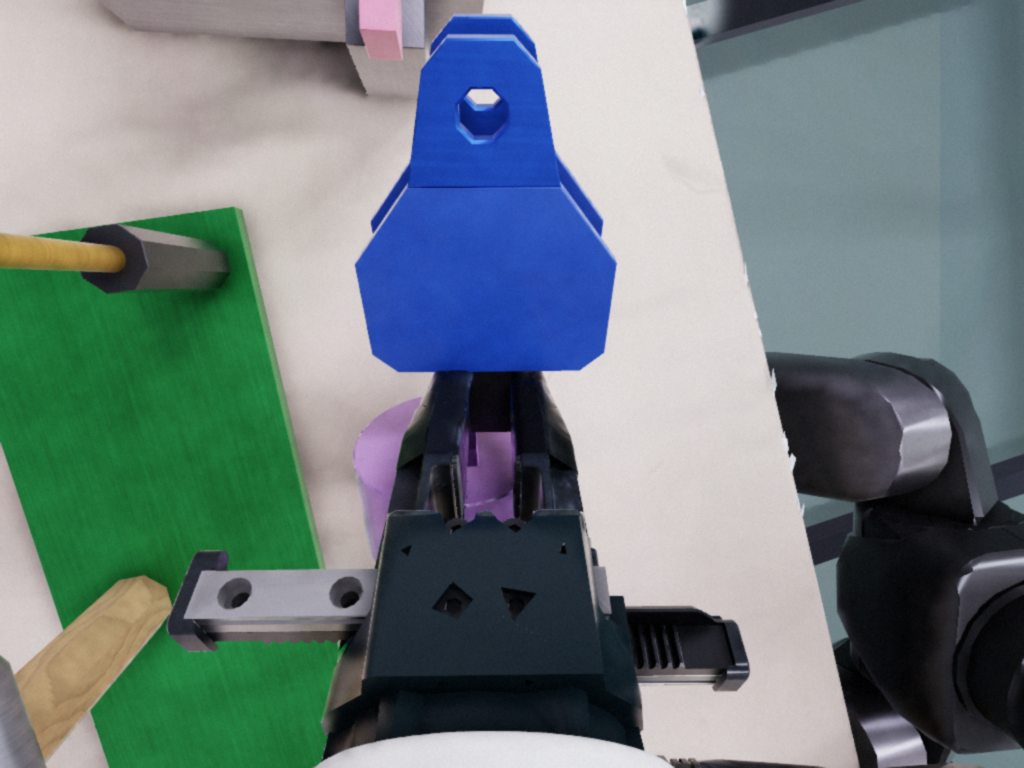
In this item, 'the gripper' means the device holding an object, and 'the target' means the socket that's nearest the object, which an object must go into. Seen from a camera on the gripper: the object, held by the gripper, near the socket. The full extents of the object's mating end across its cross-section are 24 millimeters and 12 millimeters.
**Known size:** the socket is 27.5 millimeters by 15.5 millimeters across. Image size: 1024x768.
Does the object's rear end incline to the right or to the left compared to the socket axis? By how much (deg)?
Left, 1°

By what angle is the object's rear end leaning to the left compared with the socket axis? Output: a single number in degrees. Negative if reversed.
1

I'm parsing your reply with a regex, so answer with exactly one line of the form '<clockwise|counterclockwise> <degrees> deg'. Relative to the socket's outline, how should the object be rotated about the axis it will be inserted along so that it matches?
counterclockwise 5 deg

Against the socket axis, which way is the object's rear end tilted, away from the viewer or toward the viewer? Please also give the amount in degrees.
Toward, 11°
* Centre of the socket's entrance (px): (452, 440)
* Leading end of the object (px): (491, 404)
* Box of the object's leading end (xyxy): [470, 379, 511, 432]
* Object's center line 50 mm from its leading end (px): (487, 260)
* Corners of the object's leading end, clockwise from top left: (472, 379), (509, 379), (511, 432), (470, 432)
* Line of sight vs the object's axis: 47°
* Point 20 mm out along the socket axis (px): (449, 386)
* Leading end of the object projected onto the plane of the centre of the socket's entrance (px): (491, 438)
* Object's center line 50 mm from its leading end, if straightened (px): (487, 245)
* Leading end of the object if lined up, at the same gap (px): (450, 406)
